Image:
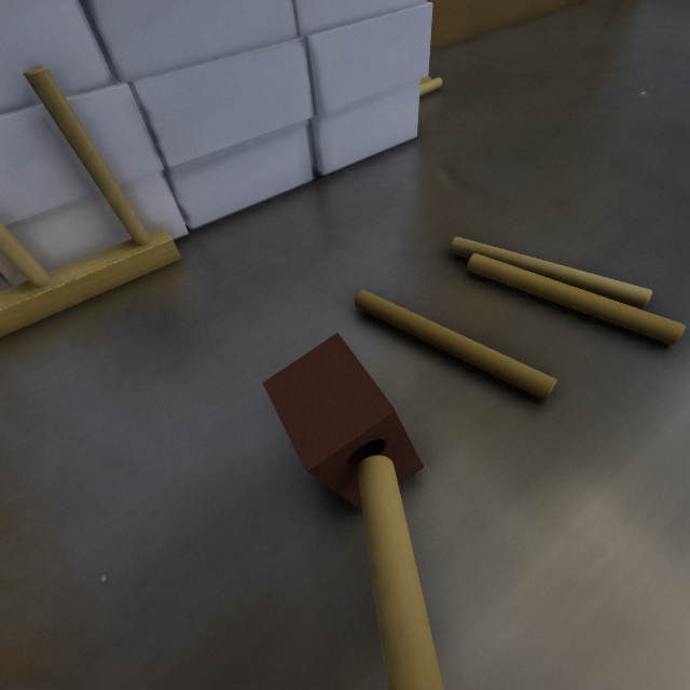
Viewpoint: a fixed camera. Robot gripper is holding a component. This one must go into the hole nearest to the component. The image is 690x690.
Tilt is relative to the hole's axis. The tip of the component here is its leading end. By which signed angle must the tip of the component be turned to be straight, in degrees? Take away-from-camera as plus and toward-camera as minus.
-15°
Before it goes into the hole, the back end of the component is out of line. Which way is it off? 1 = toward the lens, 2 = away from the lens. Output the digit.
1
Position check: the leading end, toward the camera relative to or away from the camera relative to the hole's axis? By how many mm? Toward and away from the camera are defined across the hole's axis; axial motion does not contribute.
0.0 mm
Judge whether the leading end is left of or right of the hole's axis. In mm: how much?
right, 0.3 mm
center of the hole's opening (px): [366, 454]
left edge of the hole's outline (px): [347, 467]
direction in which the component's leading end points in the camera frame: [-0.10, -0.62, 0.78]
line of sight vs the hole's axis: 67°
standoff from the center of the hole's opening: 3.6 mm
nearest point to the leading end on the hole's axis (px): [373, 465]
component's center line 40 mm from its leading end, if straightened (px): [485, 640]
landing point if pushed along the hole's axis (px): [367, 453]
